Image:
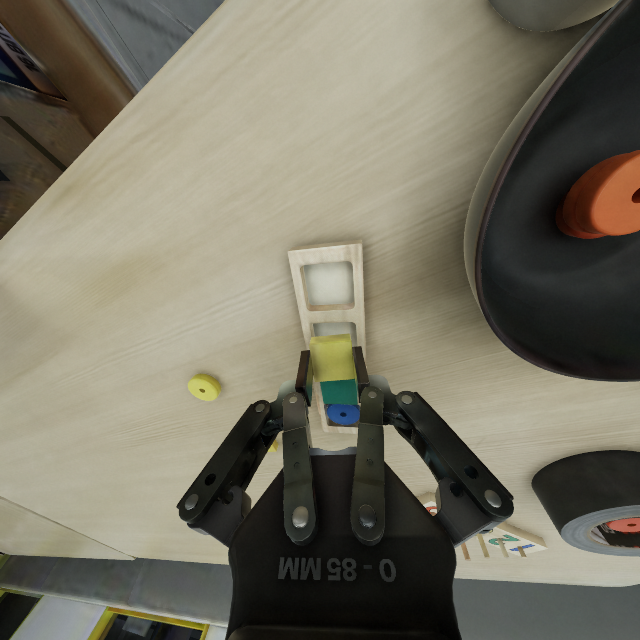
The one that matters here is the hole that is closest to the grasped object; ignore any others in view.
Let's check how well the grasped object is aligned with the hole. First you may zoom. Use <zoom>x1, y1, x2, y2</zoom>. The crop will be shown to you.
<zoom>270, 300, 370, 400</zoom>
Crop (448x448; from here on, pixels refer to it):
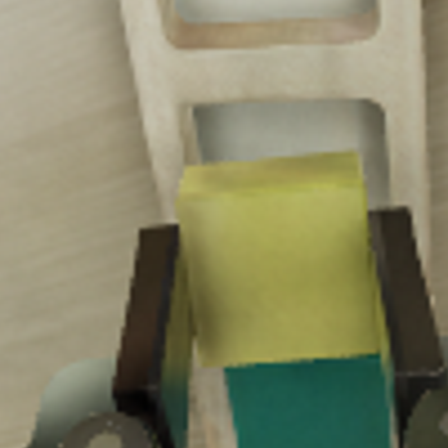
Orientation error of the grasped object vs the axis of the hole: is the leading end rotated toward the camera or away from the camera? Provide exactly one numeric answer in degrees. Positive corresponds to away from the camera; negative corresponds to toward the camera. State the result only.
15
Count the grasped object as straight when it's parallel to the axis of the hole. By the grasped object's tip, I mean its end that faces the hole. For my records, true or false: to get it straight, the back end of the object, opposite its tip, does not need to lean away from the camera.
False
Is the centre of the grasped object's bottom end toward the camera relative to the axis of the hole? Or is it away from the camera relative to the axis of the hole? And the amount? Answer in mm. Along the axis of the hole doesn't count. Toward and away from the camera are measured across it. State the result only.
away, 0.5 mm
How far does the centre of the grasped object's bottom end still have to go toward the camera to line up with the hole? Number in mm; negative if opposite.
0.5
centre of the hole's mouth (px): (288, 186)
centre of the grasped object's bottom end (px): (280, 237)
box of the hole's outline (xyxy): [175, 97, 395, 264]
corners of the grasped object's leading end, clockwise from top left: (183, 164), (358, 147), (374, 308), (206, 322)
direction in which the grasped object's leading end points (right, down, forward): [0.06, -0.28, 0.96]
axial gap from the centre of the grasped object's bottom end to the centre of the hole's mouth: 15.4 mm
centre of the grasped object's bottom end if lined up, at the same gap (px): (282, 235)
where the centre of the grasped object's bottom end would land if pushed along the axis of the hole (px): (286, 188)
